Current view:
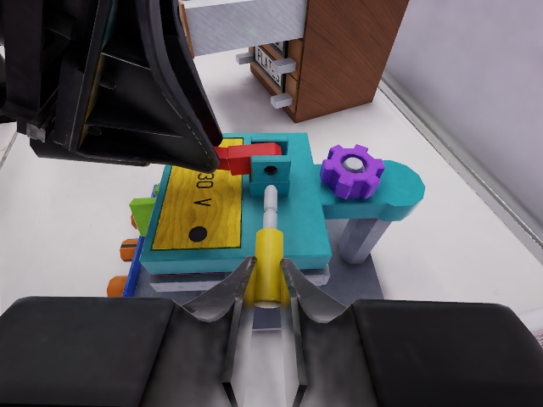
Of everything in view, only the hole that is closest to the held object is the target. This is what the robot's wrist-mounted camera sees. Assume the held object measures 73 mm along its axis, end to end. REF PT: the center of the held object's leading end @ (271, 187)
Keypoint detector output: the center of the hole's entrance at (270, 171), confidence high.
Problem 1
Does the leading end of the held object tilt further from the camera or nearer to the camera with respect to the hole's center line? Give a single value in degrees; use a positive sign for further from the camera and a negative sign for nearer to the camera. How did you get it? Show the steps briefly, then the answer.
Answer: If it were straight, the held object would be seen about 50° from end-on
It's seen about 53° from end-on
Its tail end leans 53 - 50 = 3° further from the camera, so its leading end points nearer to the camera
=> -3
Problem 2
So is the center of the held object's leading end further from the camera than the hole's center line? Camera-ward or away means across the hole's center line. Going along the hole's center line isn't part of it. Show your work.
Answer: Leading end at (271, 187), hole at (270, 171)
Gap along the axis ≈ 21.0 mm
Pushed straight in, it lands at (270, 163)
Its miss has a component of 8.0 px nearer to the camera
Scale that way ≈ 1.0 px/mm
Offset = 8.0 / 1.0 = 8.0 mm
=> No
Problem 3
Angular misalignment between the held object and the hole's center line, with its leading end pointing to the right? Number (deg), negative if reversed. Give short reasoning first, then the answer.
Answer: Leading end at (271, 187)
50 mm back along its center line: (268, 260)
If it were straight, that would be at (274, 258)
The difference has a component of 5.3 px to the left
At about 1.87 px/mm, that's 5.3 / 1.87 = 2.8 mm
Its tail end leans asin(2.8 / 50) = 3° that way, so its leading end points to the right
=> 3
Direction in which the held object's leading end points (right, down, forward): [0.02, -0.83, 0.56]
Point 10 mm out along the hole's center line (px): (271, 182)
